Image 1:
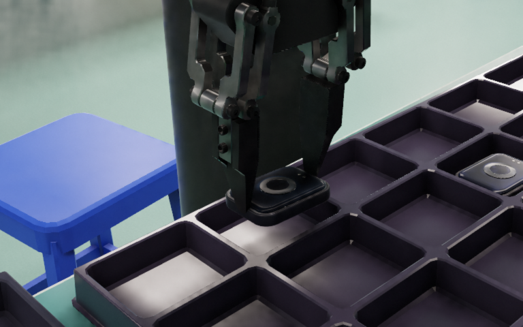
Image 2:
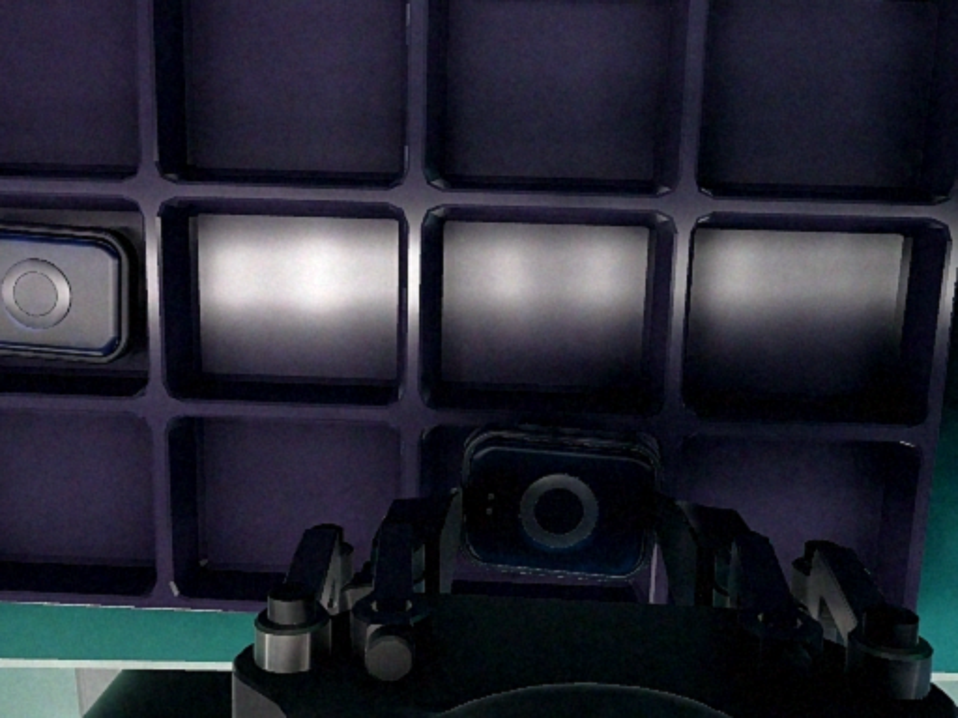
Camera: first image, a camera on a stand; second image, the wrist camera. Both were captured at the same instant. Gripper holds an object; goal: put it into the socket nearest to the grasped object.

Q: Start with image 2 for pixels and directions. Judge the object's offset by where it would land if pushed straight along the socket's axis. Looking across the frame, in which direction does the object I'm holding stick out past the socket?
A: To the right.

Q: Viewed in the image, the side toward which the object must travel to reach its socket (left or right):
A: Left

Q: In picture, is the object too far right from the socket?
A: Yes

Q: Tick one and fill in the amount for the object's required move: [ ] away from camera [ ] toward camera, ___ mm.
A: Away from camera, 12.8 mm

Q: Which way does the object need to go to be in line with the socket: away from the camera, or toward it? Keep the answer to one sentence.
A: It needs to go away from the camera.

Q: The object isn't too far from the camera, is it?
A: No, it isn't.

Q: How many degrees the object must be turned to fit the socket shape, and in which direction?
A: 3° counterclockwise

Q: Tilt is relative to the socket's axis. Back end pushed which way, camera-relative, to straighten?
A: Toward the camera.
